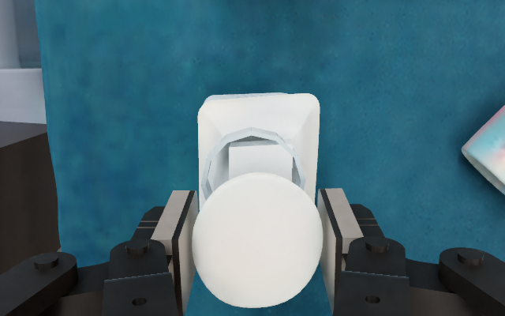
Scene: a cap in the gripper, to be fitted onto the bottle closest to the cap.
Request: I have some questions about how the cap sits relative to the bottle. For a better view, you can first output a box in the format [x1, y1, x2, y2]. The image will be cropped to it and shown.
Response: [100, 16, 400, 316]
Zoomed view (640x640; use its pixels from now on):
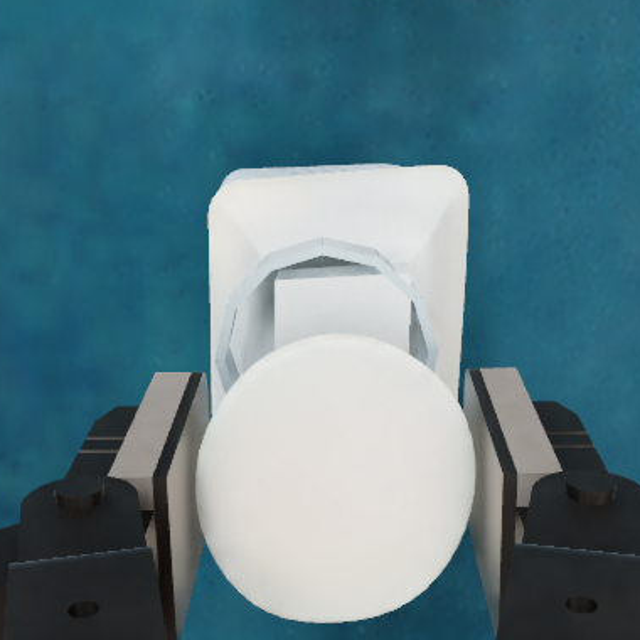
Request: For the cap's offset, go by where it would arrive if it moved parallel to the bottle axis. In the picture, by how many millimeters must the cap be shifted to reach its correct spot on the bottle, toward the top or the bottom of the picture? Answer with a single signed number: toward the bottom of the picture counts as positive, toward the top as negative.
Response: -13.6 mm
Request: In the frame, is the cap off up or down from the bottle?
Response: down
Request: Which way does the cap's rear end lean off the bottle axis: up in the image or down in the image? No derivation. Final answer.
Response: Up
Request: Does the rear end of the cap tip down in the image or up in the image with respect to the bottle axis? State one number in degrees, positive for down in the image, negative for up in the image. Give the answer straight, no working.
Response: -8
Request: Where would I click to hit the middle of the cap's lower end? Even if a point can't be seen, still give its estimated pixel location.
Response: (334, 468)
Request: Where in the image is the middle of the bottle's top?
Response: (328, 355)
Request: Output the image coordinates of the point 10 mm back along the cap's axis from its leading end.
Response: (335, 481)
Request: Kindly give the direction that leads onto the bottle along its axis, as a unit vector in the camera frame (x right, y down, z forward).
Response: [-0.02, -0.17, 0.99]
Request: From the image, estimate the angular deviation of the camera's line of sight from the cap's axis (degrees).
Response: 10
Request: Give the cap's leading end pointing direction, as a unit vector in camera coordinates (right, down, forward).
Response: [0.00, -0.03, 1.00]
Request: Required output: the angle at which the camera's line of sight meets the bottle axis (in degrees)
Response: 12
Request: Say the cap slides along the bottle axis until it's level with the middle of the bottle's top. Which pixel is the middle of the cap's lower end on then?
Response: (332, 445)
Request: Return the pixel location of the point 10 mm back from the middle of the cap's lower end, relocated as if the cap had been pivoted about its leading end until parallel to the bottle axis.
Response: (336, 492)
